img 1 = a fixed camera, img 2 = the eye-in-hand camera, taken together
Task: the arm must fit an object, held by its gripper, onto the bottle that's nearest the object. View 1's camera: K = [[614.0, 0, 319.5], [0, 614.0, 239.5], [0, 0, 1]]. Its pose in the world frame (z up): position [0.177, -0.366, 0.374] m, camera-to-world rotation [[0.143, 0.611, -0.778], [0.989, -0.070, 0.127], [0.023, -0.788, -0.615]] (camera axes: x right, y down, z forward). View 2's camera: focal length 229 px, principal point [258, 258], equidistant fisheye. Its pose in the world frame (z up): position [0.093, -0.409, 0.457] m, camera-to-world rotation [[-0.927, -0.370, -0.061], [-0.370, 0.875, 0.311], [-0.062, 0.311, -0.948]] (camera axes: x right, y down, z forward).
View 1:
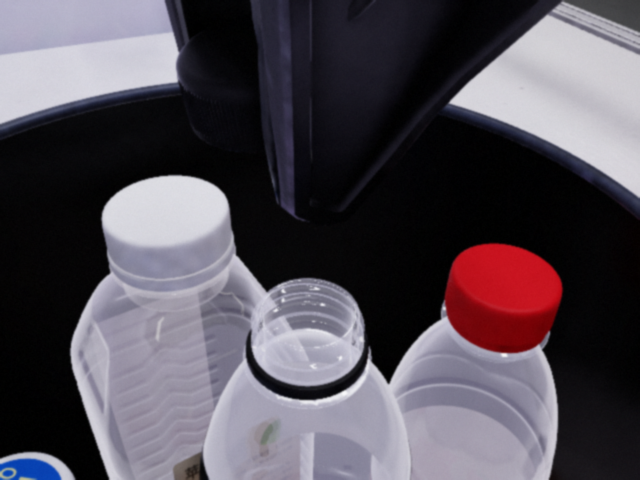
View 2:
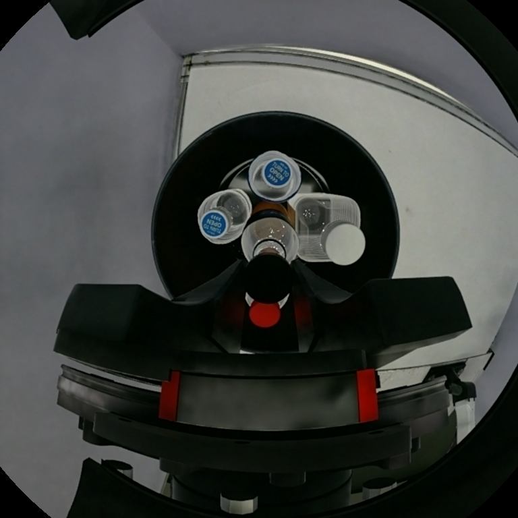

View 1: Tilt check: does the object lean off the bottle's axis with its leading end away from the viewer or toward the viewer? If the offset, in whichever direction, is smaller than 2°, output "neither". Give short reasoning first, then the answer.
Leading end at [273, 104]
10 mm back along its center line: [263, 52]
If it were straight, that would be at [271, 49]
The difference has a component of 1.7 px toward the viewer
At about 2.22 px/mm, that's 1.7 / 2.22 = 0.8 mm
Its rear end leans asin(0.8 / 10) = 5° that way, so its leading end points away from the viewer
Final answer: Away
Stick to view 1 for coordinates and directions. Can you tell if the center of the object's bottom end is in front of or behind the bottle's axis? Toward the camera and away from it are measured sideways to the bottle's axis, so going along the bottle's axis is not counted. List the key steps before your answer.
View 1: leading end at [273, 104], bottle at [308, 311]
View 2: leading end at [268, 275], bottle at [269, 259]
Let g be the gap along the axis, d the offset away from view 1's camera, and s the offset to the right in view 1
s ≈ -6.9 mm
In view 1 it looks 36.8 mm out along the axis: 0.71 g + 0.7 d + 0.02 s = 36.8
In view 2 it looks 0.2 mm across the axis (right is positive): 0.9 d - 0.43 s = 0.2
Solving: g = 55.1 mm, d = -3.1 mm
Final answer: In front
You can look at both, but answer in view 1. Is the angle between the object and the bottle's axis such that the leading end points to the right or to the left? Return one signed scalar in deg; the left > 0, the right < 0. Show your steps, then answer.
Leading end at [273, 104]
10 mm back along its center line: [263, 52]
If it were straight, that would be at [271, 49]
The difference has a component of 8.7 px to the left
At about 5.95 px/mm, that's 8.7 / 5.95 = 1.5 mm
Its rear end leans asin(1.5 / 10) = 9° that way, so its leading end points to the right
Final answer: -9
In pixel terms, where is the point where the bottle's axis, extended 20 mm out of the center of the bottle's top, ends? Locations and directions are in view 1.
[309, 246]
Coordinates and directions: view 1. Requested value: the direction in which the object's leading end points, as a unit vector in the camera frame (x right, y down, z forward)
[0.12, 0.73, 0.67]
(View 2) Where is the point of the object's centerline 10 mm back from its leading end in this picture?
[268, 279]
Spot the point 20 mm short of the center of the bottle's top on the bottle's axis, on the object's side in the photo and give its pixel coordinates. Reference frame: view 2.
[268, 267]
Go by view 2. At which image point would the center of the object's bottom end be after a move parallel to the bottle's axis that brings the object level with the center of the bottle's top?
[269, 251]
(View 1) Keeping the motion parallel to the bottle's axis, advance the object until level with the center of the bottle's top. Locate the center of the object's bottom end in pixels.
[278, 321]
